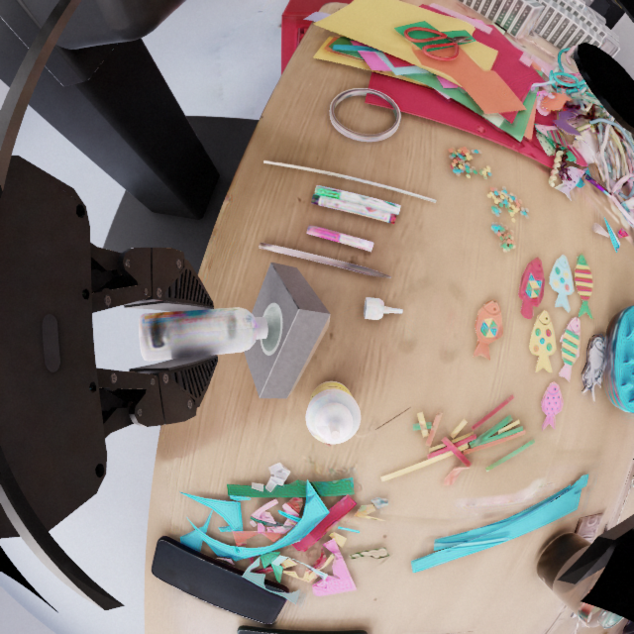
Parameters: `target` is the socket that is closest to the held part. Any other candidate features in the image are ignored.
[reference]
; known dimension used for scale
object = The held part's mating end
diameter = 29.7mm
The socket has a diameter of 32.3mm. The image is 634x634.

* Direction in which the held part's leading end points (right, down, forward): [0.88, -0.07, 0.47]
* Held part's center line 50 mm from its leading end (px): (194, 333)
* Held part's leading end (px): (264, 327)

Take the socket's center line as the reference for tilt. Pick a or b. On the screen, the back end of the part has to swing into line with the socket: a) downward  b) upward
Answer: b
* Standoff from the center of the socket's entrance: 5.7 mm
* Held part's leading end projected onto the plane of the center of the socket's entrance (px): (271, 328)
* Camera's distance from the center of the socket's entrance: 23.1 cm

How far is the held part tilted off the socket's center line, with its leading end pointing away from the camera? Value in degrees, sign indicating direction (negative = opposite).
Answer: -5

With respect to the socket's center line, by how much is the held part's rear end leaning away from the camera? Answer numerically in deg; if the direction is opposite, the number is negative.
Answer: 5
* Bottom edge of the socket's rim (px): (268, 351)
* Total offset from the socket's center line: 1.8 mm
